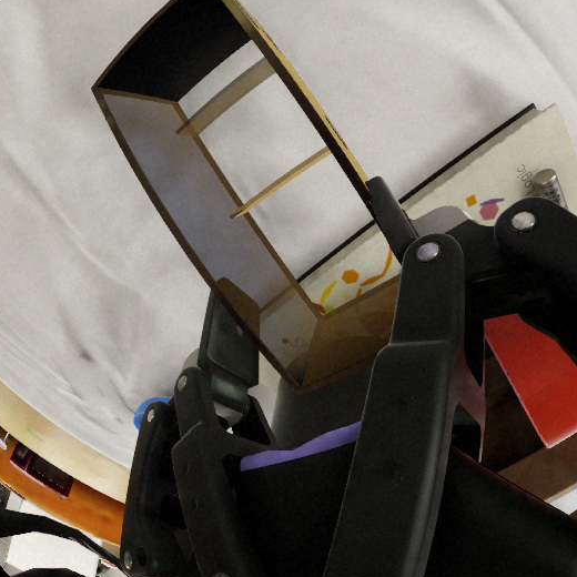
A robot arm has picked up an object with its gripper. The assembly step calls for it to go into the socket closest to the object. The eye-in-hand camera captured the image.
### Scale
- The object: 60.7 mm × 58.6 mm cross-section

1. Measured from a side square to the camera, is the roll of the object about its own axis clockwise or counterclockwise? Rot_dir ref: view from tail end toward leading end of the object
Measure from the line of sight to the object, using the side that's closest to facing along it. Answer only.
clockwise

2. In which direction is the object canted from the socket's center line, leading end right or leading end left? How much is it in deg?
left, 5.8 degrees

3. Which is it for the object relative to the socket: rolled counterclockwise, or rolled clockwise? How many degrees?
clockwise, 0.2 degrees

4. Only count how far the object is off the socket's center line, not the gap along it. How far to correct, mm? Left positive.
-10 mm

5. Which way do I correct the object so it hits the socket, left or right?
right

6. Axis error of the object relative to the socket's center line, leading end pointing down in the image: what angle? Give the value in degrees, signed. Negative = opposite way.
14.8

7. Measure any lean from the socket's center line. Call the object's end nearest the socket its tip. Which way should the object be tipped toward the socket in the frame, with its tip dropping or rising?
rising

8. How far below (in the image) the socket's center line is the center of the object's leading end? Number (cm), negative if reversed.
-0.7

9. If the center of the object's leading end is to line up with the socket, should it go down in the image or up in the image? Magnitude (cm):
down, 0.7 cm

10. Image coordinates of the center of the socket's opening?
(498, 429)

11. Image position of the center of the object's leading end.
(368, 324)

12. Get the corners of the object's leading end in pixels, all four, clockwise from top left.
(320, 322), (421, 267), (447, 327), (299, 396)

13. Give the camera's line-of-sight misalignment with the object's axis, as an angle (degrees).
64.8 degrees

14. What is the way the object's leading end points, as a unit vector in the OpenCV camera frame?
[0.53, 0.80, 0.28]

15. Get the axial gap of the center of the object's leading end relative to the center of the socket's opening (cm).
14.7 cm

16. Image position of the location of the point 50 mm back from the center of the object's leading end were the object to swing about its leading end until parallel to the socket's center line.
(283, 246)

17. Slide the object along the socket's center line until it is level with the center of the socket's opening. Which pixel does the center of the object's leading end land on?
(484, 426)

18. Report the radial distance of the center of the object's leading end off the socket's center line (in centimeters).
1.2 cm
